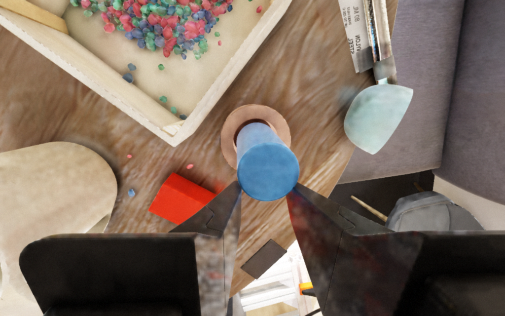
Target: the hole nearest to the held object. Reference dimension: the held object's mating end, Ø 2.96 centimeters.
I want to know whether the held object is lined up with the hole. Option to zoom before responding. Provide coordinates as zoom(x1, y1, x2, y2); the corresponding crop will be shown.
zoom(220, 100, 320, 200)
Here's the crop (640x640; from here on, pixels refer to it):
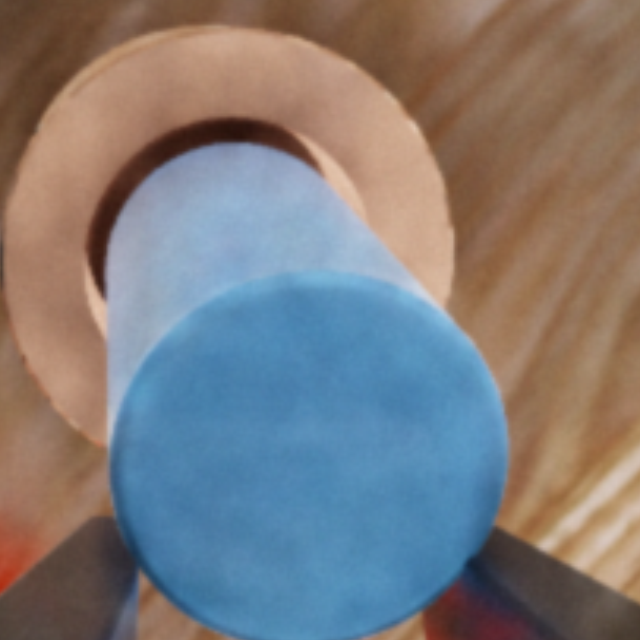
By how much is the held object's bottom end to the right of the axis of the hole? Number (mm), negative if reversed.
0
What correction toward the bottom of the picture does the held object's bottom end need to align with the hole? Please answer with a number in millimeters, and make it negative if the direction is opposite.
0
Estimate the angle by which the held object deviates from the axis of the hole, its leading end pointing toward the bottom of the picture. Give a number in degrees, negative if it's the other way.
-3
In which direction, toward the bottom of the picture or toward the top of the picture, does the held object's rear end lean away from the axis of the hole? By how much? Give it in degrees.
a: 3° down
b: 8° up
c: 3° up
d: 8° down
a
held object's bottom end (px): [232, 269]
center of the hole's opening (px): [230, 266]
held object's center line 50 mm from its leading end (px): [295, 420]
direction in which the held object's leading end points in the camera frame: [-0.08, -0.31, 0.95]
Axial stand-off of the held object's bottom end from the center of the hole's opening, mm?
Can't tell exactly from nearly end-on: probably 0 to 13 mm. A look from the side would settle it.
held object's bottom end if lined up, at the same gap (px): [234, 273]
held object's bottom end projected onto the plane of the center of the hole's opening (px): [228, 262]
